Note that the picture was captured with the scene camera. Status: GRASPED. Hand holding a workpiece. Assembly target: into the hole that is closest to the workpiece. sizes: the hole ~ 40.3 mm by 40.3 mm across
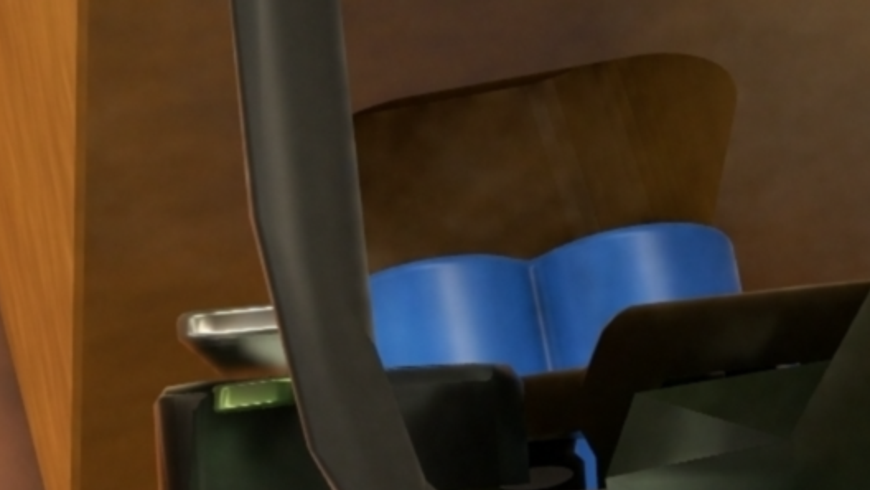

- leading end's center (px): x=521, y=305

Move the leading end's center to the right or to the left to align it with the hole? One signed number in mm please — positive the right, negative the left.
1.0

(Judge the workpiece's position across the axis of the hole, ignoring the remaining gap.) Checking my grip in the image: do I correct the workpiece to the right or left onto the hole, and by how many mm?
Right, 1.0 mm
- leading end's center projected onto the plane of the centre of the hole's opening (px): x=494, y=216

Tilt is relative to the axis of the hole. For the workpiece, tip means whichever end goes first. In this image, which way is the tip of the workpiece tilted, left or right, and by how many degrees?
Right, 6 degrees

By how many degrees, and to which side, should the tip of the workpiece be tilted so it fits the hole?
6° to the left

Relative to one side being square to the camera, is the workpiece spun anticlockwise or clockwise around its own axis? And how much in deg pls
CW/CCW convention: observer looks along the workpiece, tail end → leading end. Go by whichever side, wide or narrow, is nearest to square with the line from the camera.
clockwise, 6°

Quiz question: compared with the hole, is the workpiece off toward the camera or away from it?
Away from it

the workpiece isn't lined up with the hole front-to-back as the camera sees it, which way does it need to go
forward, toward the camera
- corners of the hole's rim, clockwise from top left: x=285, y=118, x=750, y=34, x=699, y=281, x=267, y=364

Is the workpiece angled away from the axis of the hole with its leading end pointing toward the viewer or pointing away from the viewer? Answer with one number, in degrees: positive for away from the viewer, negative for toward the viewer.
-11

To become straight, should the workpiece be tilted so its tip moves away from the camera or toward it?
It should be tilted so its tip moves away from the camera.

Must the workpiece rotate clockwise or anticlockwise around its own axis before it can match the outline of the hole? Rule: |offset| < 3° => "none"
clockwise
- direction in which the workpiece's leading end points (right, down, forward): [-0.18, -0.94, 0.30]
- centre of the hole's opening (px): x=502, y=204
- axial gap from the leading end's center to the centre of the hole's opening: 9.2 mm
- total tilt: 13°
